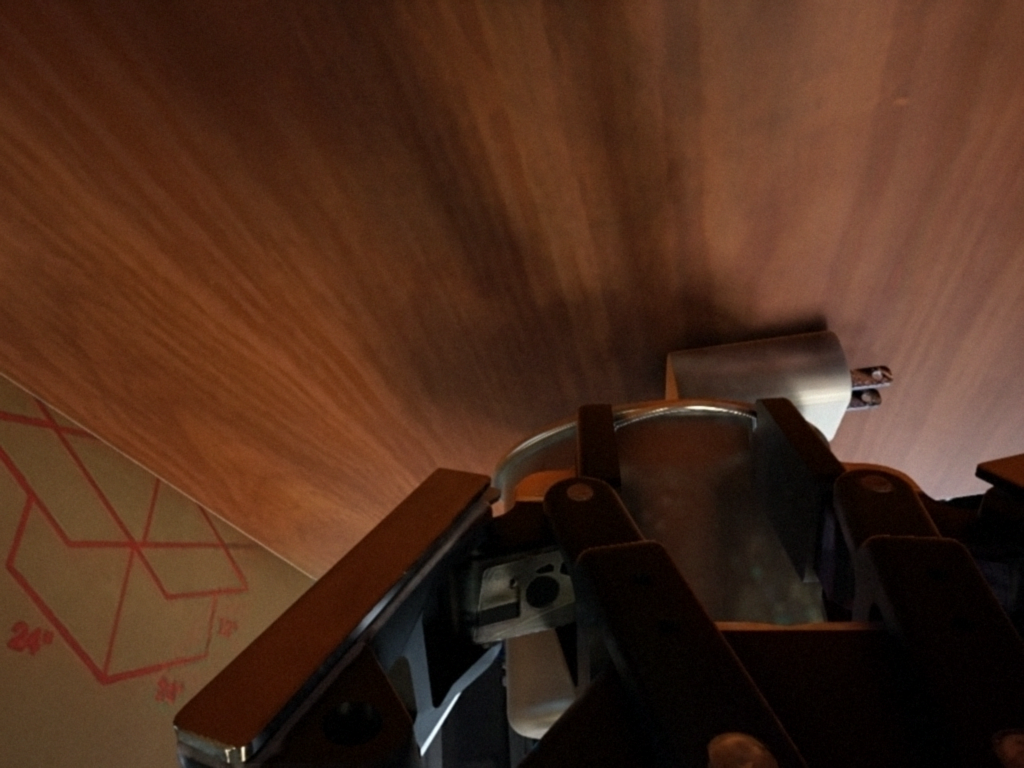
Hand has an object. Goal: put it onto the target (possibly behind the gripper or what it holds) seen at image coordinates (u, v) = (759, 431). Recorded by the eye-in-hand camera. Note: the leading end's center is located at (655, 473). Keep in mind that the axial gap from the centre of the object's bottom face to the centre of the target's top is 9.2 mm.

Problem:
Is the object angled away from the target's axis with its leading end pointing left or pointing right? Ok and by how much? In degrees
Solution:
4° right

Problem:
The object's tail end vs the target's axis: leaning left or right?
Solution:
Left

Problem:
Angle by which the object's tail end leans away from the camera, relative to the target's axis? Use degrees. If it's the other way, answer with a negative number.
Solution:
3
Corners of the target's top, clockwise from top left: (679, 417), (854, 394), (832, 444), (676, 463)
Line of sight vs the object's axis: 69°
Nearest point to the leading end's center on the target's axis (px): (767, 459)
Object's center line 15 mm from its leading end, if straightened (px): (664, 521)
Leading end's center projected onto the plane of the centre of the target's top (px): (650, 445)
